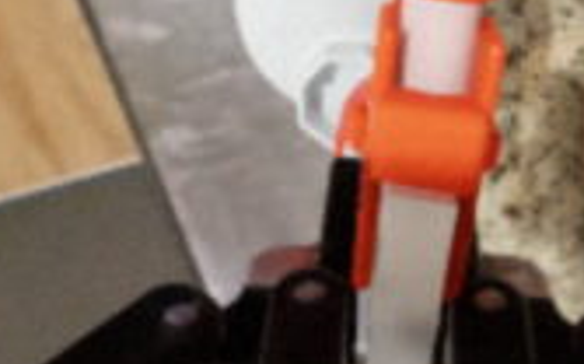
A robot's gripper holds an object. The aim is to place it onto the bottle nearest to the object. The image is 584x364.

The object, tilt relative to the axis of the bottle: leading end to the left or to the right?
right

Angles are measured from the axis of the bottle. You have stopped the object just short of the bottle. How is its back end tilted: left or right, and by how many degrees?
Left, 2.2°

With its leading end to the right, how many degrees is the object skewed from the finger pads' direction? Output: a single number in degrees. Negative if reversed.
+0.5

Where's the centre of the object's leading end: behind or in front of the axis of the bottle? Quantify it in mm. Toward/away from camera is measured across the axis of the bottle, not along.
behind, 3 mm

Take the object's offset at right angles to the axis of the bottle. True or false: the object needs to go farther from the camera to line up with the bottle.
False

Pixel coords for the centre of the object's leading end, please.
(405, 128)

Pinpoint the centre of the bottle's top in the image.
(348, 103)

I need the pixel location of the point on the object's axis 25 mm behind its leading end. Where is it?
(404, 175)

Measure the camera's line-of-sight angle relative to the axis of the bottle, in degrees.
23.0 deg

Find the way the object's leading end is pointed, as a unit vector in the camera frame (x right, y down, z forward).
[0.02, -0.36, 0.93]

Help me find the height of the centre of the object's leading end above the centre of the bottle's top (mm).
8 mm
